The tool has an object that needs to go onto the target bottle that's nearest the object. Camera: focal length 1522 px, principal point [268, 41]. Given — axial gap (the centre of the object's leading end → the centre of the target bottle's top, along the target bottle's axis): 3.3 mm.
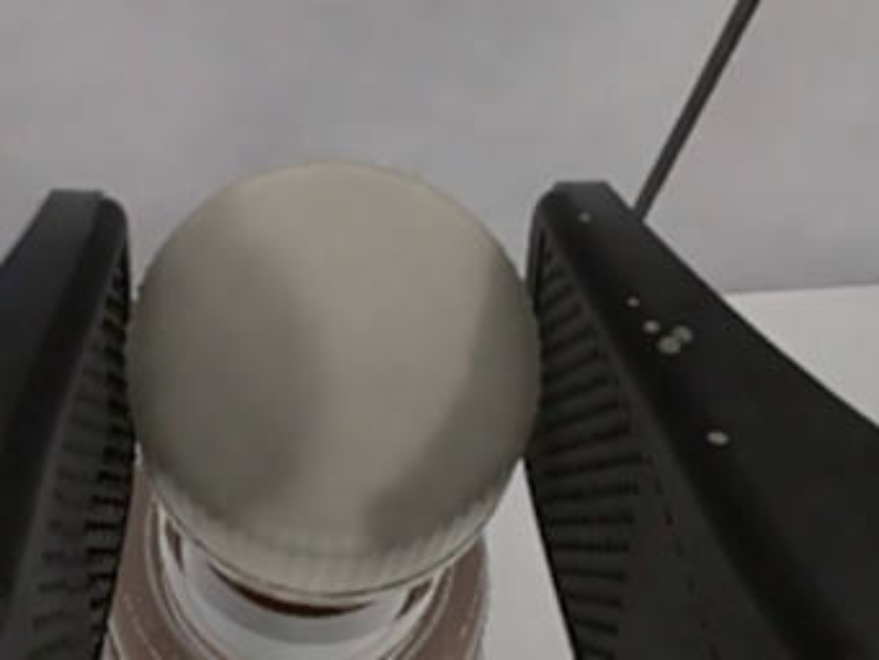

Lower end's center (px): [327, 405]
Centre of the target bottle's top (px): [310, 484]
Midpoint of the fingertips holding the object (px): [328, 274]
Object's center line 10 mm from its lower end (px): [331, 364]
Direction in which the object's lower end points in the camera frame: [0.00, 0.52, 0.86]
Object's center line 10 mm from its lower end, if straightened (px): [336, 360]
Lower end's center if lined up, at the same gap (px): [312, 472]
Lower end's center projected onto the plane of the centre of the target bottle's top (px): [324, 418]
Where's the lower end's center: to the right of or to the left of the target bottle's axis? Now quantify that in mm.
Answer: Right, 0.2 mm
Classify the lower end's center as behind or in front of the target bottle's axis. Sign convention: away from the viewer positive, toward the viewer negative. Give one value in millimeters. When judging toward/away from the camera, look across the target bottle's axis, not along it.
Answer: +5.7
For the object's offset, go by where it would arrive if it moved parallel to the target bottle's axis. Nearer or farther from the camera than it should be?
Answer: farther
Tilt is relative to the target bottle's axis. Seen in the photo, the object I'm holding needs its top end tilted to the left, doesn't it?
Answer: No
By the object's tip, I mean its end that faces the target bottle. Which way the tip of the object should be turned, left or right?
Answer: It should be turned to the left.
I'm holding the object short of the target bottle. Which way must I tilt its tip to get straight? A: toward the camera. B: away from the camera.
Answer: A
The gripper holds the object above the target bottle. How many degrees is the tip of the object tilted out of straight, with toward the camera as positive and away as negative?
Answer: -2.4°
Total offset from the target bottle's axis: 5.7 mm
